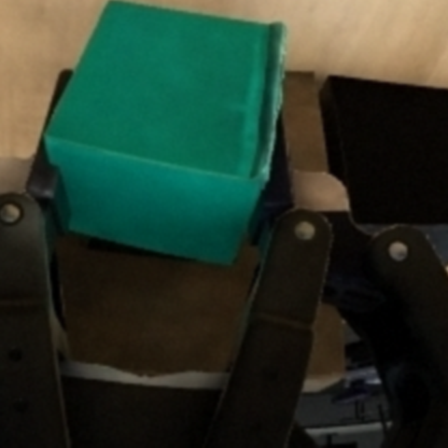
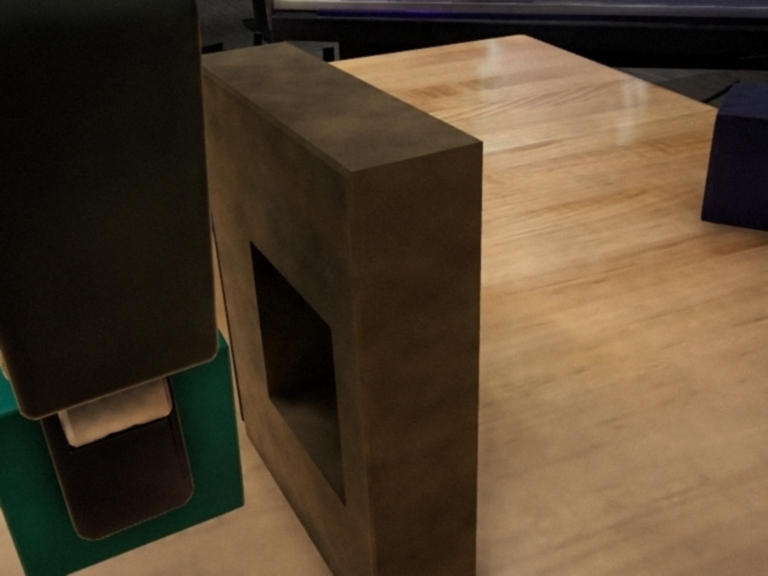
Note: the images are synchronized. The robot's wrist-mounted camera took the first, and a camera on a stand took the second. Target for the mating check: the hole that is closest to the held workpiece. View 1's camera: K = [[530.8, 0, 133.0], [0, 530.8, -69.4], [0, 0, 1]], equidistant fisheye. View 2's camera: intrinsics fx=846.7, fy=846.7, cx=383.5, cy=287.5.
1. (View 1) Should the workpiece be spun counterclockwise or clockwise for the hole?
Counterclockwise

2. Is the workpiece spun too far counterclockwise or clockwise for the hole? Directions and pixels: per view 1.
Clockwise

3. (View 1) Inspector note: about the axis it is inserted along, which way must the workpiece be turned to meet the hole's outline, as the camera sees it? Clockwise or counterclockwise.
counterclockwise

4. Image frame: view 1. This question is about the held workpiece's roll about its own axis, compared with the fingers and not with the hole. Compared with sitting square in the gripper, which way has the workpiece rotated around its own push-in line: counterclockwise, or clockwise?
It has rotated clockwise, by 10 degrees.

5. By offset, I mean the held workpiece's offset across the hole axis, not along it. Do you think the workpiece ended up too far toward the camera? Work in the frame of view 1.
Yes

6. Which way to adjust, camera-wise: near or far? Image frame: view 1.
Far.
